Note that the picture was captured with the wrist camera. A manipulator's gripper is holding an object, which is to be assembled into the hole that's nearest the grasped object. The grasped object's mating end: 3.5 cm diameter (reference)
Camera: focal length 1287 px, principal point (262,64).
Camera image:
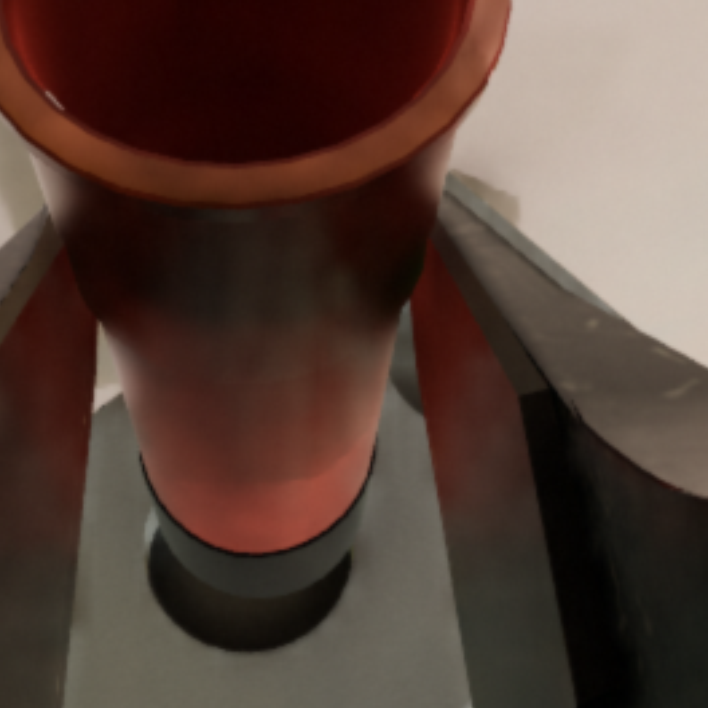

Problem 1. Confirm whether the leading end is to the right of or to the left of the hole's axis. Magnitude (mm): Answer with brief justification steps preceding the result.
Leading end at (260,487), hole at (248,542)
Gap along the axis ≈ 22.9 mm
Pushed straight in, it lands at (262,541)
Its miss has a component of 14.2 px to the right
Scale that way ≈ 5.63 px/mm
Offset = 14.2 / 5.63 = 2.5 mm
=> Right, 2.5 mm

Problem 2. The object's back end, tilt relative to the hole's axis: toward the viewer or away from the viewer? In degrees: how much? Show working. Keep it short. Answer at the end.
Leading end at (260,487)
50 mm back along its center line: (254,358)
If it were straight, that would be at (252,334)
The difference has a component of 24.3 px toward the viewer
At about 6.65 px/mm, that's 24.3 / 6.65 = 3.7 mm
Its back end leans asin(3.7 / 50) = 4° that way, so its leading end points away from the viewer
=> Toward, 4°
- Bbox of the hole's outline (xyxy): [142, 442, 353, 652]
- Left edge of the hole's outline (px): (142,549)
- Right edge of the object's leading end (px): (365,481)
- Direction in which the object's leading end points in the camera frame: [0.01, 0.61, 0.80]
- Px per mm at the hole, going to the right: 5.6
